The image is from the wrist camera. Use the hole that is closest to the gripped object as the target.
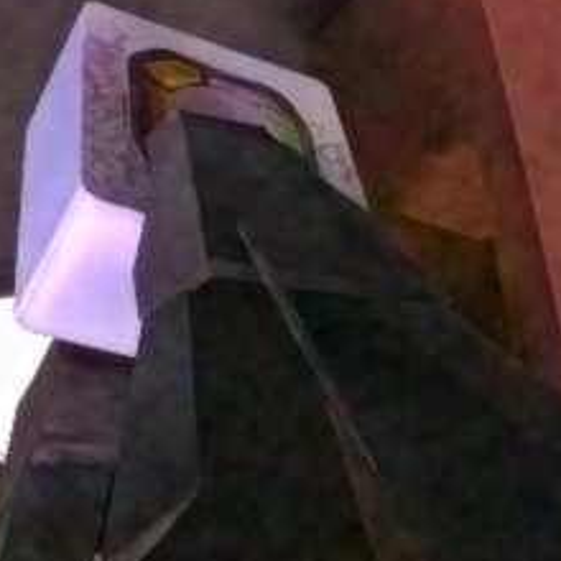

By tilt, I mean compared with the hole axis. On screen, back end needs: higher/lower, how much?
Higher, 3°
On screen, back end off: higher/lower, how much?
Lower, 3°
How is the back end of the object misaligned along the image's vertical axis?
Tilted down
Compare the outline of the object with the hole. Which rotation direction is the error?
Counterclockwise
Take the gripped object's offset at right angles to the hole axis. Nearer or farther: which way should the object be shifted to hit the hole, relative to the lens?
Nearer
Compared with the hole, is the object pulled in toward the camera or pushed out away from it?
Pushed out
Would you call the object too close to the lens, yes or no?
No
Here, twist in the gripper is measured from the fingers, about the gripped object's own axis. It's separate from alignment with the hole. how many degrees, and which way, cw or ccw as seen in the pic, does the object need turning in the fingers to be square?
6° cw
